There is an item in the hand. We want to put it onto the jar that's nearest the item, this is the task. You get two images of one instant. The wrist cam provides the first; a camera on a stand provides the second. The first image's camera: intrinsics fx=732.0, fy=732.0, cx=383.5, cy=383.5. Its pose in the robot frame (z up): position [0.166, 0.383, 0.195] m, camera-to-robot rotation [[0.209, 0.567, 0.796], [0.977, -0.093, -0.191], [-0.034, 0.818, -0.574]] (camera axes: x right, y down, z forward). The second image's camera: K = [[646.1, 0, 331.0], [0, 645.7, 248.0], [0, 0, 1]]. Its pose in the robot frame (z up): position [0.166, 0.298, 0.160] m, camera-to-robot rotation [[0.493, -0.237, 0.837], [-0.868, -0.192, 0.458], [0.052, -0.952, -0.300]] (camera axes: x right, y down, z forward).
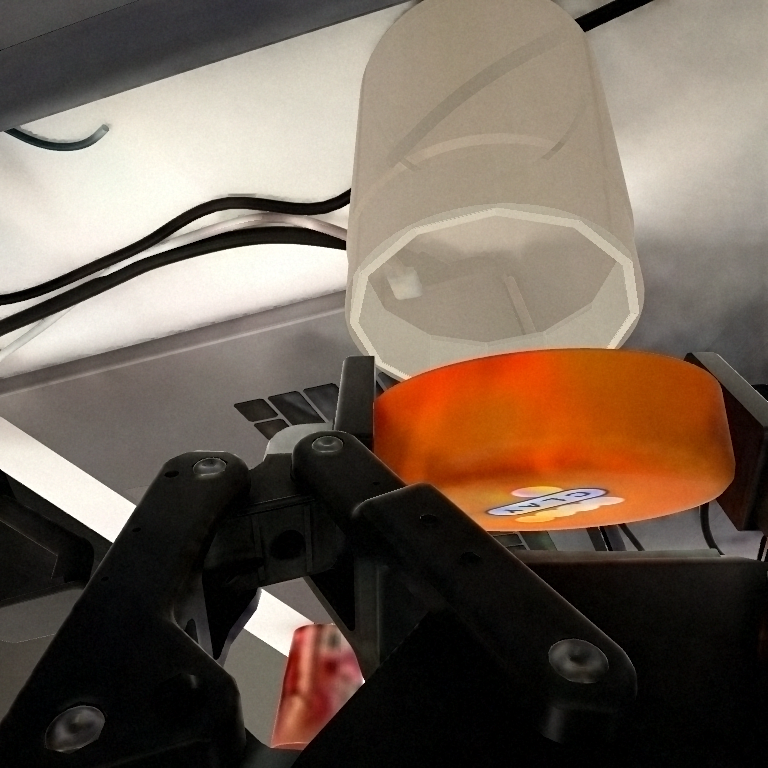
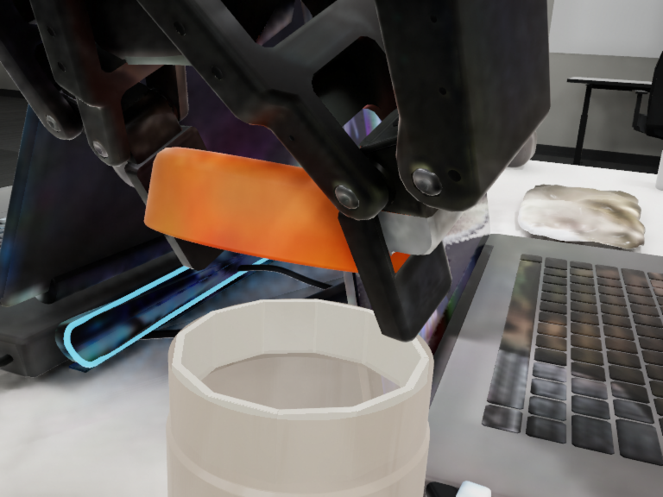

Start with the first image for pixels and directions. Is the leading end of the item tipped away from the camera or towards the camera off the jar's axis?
towards

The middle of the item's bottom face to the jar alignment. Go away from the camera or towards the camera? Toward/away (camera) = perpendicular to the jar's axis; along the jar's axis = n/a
towards

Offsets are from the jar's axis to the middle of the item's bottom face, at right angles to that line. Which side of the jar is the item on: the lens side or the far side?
the far side
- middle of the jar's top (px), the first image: (491, 317)
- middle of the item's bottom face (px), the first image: (536, 414)
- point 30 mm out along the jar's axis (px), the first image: (498, 430)
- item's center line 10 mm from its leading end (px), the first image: (540, 460)
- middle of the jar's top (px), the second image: (301, 346)
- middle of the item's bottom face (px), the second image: (287, 246)
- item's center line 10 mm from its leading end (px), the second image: (294, 207)
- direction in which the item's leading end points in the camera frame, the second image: [-0.18, 0.98, 0.08]
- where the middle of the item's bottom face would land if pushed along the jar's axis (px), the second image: (284, 332)
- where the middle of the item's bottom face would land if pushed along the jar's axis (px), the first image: (527, 326)

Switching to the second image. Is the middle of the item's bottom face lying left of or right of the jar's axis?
left

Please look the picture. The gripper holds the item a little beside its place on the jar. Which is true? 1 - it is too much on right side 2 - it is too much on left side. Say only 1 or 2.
2
